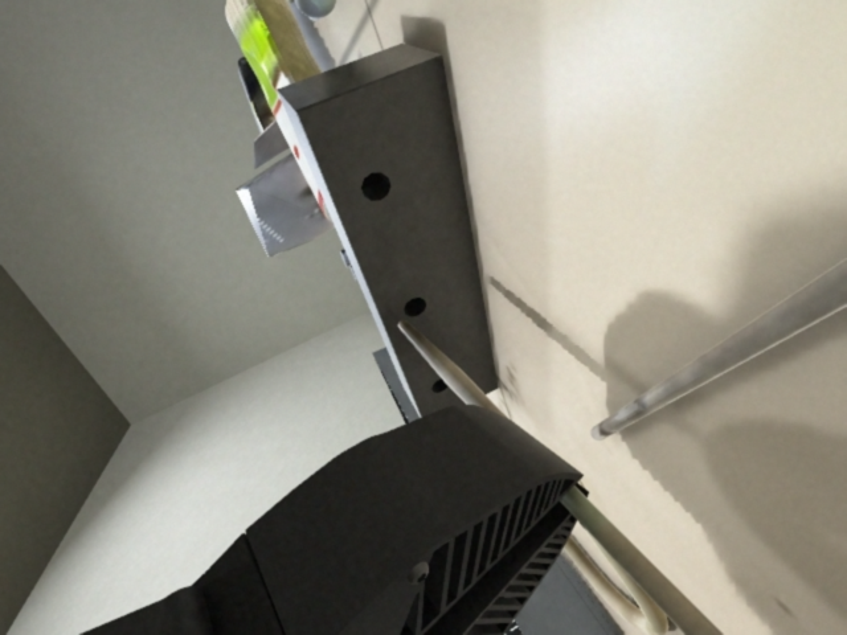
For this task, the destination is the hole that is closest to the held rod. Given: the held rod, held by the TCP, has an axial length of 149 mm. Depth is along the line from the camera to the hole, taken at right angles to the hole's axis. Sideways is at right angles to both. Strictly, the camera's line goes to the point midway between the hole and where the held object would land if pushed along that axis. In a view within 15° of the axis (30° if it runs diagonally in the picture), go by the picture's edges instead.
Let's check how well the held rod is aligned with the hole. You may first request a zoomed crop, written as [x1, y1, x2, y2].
[320, 270, 460, 410]
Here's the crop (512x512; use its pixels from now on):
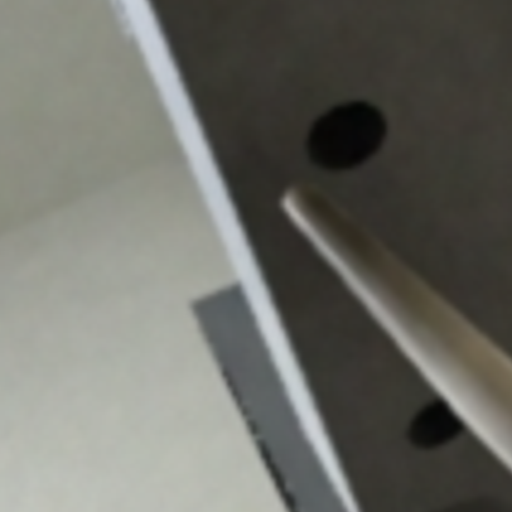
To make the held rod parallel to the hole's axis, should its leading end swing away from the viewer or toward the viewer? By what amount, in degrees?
Toward, 5 degrees
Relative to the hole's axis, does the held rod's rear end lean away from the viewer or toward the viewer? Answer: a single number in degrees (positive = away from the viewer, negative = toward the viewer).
-5
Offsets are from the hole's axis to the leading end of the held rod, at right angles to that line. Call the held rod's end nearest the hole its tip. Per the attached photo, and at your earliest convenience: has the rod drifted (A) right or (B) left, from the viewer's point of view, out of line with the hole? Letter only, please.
B
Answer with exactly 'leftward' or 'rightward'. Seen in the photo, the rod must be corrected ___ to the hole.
rightward
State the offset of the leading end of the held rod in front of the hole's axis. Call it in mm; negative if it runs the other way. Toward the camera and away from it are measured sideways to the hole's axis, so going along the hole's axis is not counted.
-0.3
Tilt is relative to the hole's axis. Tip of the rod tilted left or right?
Left
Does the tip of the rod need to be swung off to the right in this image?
Yes.
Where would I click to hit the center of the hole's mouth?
x=346, y=136
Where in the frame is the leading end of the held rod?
x=301, y=198
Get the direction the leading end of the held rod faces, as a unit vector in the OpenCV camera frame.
[-0.47, -0.44, 0.77]
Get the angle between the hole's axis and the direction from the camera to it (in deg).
43 degrees
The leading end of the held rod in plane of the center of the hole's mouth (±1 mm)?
No
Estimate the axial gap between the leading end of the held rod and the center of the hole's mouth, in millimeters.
3.6 mm
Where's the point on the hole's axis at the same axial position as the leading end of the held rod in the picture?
x=360, y=155
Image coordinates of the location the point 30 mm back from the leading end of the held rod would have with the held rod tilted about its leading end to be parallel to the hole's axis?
x=424, y=389
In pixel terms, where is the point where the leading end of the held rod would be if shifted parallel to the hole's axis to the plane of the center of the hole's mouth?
x=288, y=178
